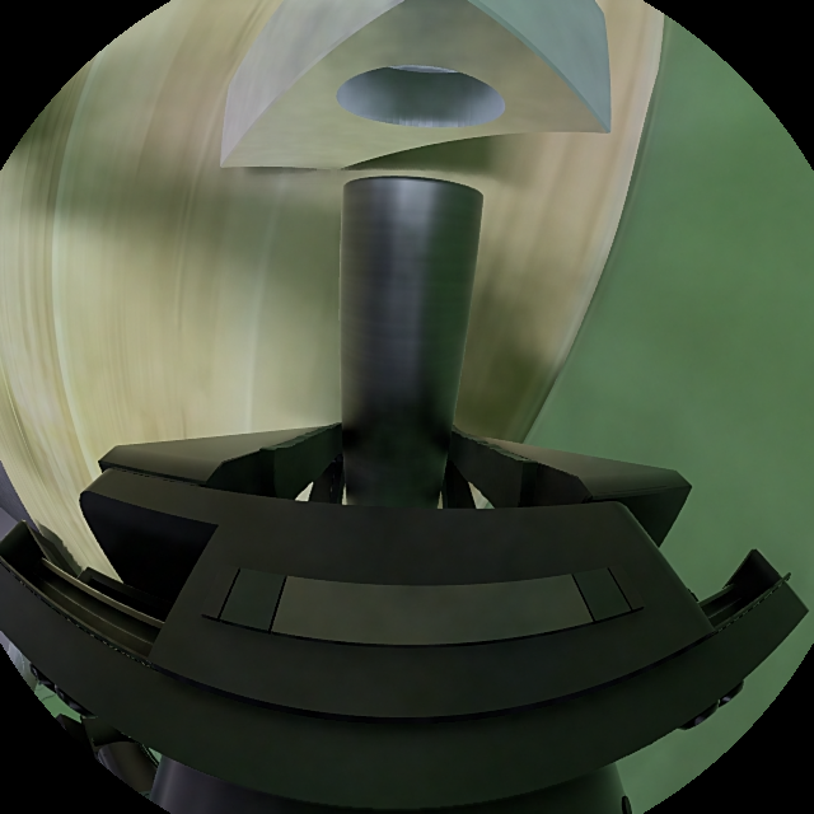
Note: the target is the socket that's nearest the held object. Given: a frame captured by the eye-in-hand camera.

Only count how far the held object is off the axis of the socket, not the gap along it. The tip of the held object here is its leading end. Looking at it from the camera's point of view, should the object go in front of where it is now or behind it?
front
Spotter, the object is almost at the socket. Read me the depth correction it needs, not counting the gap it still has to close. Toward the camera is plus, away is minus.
+11 mm
